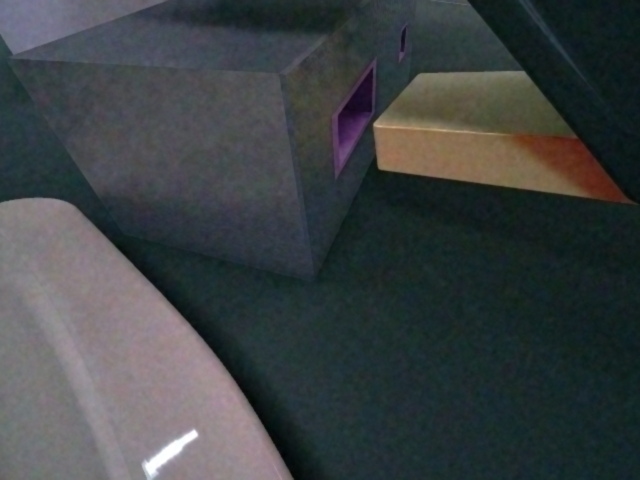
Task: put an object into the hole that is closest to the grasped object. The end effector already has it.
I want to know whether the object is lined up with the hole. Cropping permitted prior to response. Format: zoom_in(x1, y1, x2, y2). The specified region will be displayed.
zoom_in(260, 0, 640, 380)
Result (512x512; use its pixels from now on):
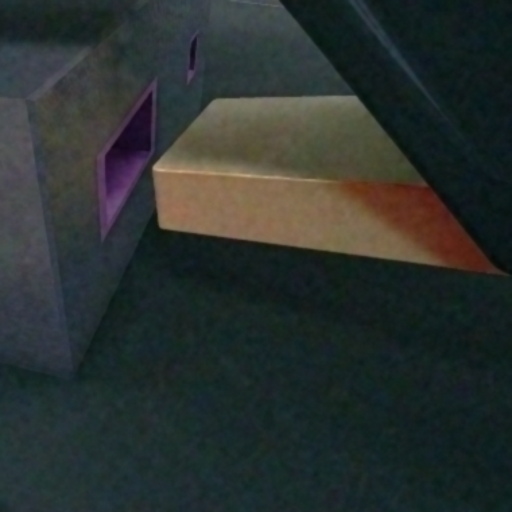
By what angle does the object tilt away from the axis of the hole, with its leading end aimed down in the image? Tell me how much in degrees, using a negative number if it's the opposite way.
2.1
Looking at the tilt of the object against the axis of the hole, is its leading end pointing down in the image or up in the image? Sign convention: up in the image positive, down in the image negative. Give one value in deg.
-2.1
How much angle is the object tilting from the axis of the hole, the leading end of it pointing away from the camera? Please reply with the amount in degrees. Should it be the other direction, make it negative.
13.3
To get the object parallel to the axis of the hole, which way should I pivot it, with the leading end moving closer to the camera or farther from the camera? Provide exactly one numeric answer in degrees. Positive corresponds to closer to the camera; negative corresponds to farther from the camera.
13.3
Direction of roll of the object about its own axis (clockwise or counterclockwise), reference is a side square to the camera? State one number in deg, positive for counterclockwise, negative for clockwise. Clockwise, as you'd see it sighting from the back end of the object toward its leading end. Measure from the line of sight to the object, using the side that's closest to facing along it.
27.2
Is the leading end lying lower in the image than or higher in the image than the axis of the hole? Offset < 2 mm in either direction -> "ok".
ok
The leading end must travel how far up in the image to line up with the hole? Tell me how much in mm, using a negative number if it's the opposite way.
0
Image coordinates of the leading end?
(186, 160)
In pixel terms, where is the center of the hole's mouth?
(131, 153)
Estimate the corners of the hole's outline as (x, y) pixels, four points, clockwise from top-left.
(152, 89), (150, 151), (107, 225), (104, 156)
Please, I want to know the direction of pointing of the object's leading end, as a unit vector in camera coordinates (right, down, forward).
[-0.83, -0.23, 0.51]
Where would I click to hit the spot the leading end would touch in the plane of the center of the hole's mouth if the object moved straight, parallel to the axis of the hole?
(131, 155)
